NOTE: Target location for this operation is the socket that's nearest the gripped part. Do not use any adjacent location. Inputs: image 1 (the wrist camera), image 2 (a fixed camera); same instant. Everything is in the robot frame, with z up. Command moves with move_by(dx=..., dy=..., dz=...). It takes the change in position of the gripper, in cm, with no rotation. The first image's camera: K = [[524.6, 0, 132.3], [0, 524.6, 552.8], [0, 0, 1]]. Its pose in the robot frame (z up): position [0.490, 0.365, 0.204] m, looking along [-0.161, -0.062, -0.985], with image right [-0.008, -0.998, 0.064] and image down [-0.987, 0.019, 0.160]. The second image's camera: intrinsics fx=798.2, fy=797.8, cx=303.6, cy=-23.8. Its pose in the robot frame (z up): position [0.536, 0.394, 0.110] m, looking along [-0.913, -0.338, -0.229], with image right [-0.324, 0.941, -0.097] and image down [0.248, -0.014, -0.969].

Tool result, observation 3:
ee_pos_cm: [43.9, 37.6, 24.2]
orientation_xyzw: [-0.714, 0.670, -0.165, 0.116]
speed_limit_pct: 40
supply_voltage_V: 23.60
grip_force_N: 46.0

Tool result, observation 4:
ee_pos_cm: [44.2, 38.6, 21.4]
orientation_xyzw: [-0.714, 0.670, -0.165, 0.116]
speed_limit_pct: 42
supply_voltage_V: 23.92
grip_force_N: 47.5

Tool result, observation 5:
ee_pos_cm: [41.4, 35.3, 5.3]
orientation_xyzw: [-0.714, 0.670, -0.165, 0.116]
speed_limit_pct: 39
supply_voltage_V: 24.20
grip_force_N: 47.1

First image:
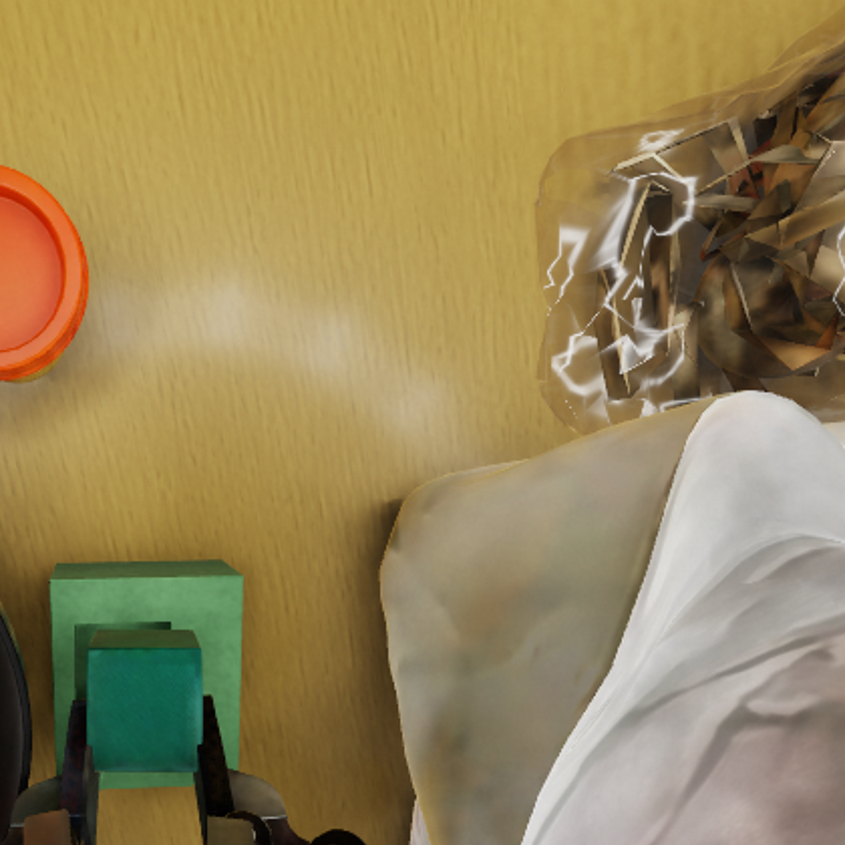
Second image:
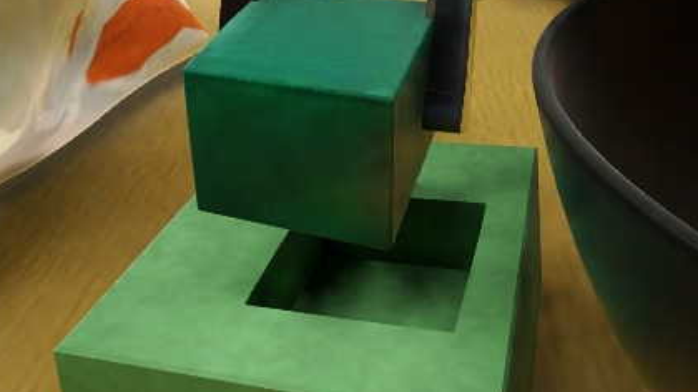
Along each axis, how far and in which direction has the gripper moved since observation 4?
[-2.8, -3.3, -16.1]

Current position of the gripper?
[41.4, 35.3, 5.3]

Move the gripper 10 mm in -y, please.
move_by(dx=0.0, dy=-1.0, dz=0.0)
